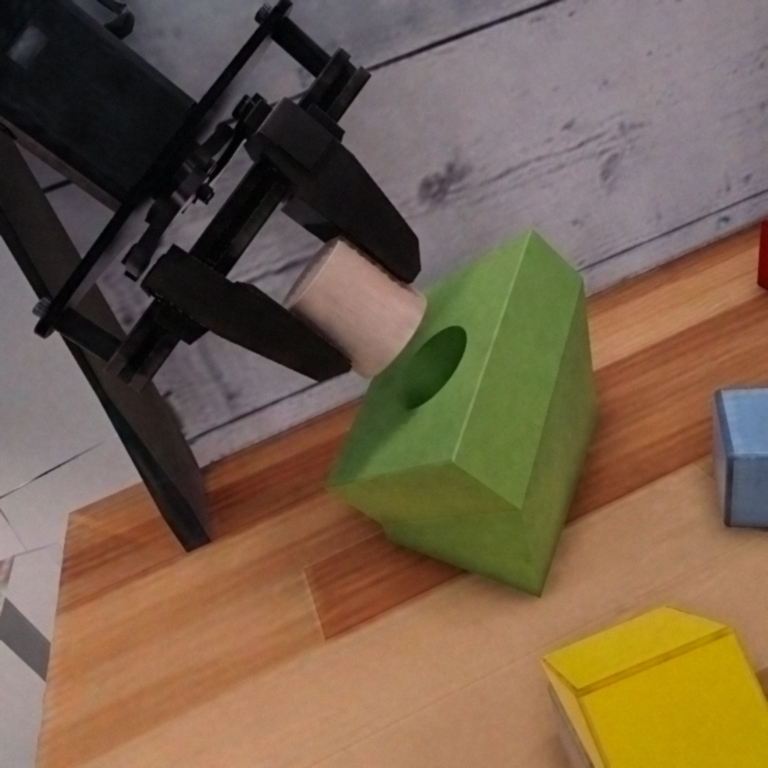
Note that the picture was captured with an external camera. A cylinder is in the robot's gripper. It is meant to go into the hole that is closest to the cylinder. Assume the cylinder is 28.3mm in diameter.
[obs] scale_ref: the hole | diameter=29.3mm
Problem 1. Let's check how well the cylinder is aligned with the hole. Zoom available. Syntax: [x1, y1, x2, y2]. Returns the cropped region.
[240, 240, 550, 550]
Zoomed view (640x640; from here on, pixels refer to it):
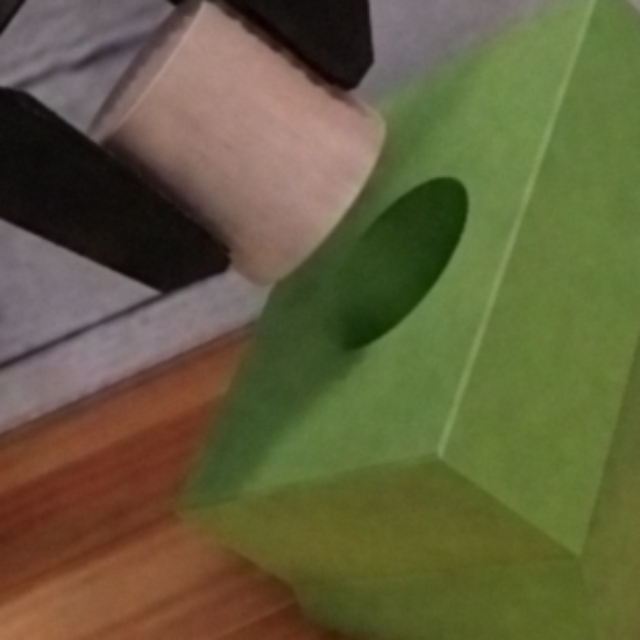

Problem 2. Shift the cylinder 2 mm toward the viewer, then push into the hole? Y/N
No. That move goes the wrong way. Tilt the cylinder's back end 4 deg toward the viewer, pivoting on its leading end. Shift the cylinder 2 mm away from the viewer. Then push it straight in.
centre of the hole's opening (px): (392, 262)
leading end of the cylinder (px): (317, 201)
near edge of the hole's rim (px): (429, 291)
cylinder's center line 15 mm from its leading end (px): (230, 134)
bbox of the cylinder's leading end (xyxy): [251, 116, 388, 288]
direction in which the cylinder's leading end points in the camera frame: [0.77, 0.56, 0.31]
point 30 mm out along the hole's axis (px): (228, 135)
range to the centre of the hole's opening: 18.5 cm
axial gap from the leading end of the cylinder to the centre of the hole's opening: 15 mm
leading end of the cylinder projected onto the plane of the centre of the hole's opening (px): (399, 264)
